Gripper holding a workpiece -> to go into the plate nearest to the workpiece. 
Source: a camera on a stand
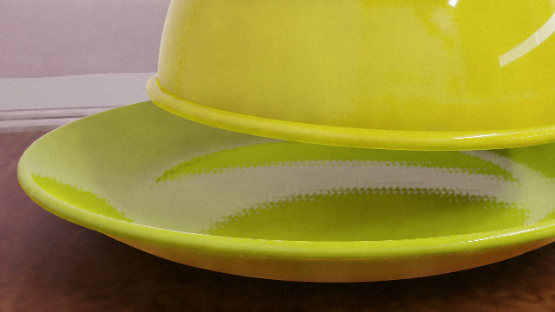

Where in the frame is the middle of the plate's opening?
(332, 133)
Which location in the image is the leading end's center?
(366, 97)
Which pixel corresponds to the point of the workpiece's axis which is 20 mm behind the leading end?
(371, 21)
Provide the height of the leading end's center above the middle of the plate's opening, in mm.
8 mm
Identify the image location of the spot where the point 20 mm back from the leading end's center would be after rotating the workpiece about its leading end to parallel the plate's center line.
(366, 21)
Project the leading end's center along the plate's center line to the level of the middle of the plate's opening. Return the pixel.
(366, 125)
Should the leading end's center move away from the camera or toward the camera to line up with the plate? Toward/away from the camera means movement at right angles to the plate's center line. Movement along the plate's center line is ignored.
Toward
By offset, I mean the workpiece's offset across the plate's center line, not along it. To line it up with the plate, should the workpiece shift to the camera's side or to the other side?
the camera's side
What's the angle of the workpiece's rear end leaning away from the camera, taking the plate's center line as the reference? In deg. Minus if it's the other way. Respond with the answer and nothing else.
0.6
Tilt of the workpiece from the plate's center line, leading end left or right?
Left
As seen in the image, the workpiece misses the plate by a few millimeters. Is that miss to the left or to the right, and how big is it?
To the right, 9 mm
